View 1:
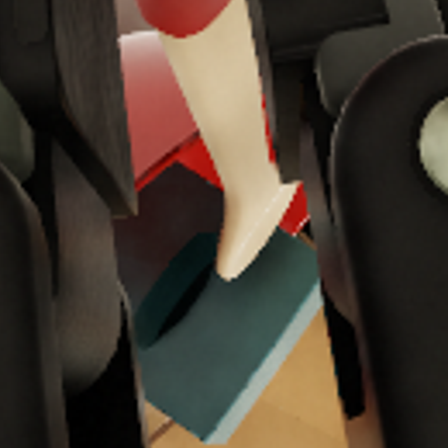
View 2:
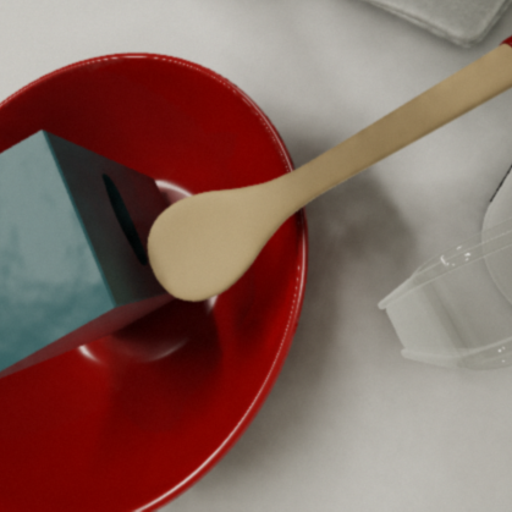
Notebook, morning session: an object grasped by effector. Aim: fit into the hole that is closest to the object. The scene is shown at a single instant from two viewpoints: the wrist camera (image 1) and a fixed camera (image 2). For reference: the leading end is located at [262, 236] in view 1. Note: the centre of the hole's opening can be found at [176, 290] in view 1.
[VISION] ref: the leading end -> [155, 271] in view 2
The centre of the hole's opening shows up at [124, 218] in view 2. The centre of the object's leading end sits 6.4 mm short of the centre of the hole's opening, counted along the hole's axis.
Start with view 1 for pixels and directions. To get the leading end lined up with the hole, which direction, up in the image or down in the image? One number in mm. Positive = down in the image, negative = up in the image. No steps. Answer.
11.6
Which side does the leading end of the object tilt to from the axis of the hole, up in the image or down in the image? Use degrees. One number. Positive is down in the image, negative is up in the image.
-1
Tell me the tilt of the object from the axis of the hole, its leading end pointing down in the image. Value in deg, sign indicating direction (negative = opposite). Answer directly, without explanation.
-1
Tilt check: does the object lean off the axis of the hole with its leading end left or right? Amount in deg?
0 degrees
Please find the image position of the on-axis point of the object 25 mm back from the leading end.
[255, 210]
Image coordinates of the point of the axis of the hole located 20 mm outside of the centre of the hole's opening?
[162, 274]
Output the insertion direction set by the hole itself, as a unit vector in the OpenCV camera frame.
[0.12, 0.39, 0.91]
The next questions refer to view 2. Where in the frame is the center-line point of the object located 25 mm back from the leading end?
[228, 228]
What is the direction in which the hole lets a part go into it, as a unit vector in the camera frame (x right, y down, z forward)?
[-0.87, 0.49, 0.02]
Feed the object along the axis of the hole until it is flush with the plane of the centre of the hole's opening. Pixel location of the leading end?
[136, 281]
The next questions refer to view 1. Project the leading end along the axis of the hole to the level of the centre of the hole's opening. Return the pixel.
[264, 242]
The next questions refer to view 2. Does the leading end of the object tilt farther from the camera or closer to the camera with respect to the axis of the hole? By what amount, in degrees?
1 degree farther
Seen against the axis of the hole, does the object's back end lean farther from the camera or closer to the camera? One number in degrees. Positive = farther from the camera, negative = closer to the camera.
-1
